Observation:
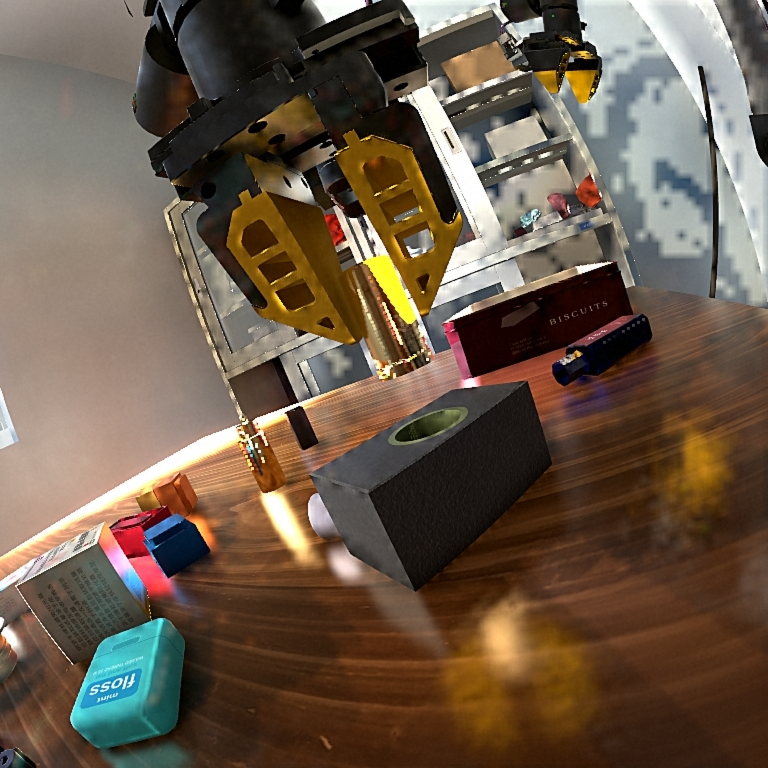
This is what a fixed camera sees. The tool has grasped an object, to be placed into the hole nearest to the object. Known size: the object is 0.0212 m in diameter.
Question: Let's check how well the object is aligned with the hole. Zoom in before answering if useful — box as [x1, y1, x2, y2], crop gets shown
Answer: [240, 230, 530, 520]
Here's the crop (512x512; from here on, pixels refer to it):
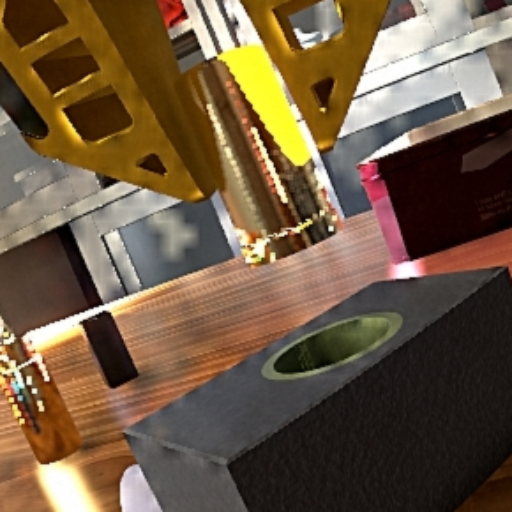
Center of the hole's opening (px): [331, 344]
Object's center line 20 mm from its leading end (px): [258, 158]
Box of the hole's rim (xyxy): [273, 317, 390, 373]
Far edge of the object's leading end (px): [294, 242]
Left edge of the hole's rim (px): [273, 367]
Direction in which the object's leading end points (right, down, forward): [0.39, 0.91, 0.12]
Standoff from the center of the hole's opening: 21 mm
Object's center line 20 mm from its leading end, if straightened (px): [259, 157]
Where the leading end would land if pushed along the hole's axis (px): [332, 339]

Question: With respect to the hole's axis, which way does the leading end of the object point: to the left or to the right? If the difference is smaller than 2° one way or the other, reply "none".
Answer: none

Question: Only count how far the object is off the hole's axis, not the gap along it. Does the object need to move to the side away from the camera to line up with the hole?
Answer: No

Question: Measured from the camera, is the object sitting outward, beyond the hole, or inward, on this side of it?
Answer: Outward
